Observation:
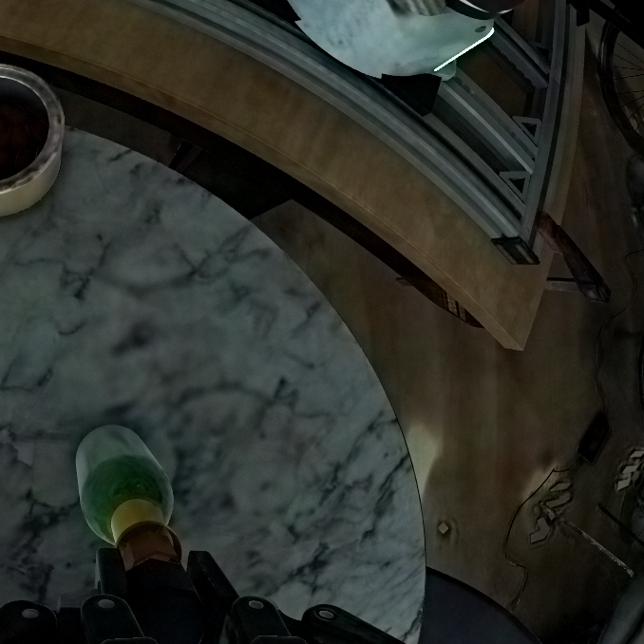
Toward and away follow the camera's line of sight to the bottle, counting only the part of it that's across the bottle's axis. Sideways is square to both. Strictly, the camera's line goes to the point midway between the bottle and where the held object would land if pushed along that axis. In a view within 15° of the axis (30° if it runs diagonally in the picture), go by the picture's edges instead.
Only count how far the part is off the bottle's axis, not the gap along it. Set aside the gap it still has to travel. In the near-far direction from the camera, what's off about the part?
It's too near the camera.

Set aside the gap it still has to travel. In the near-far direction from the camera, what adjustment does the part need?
Move it farther from the camera.

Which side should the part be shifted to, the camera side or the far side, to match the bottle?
The far side, 5.8 mm.

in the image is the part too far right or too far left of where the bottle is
too far left

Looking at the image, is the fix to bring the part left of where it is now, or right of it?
The fix is to bring it right.
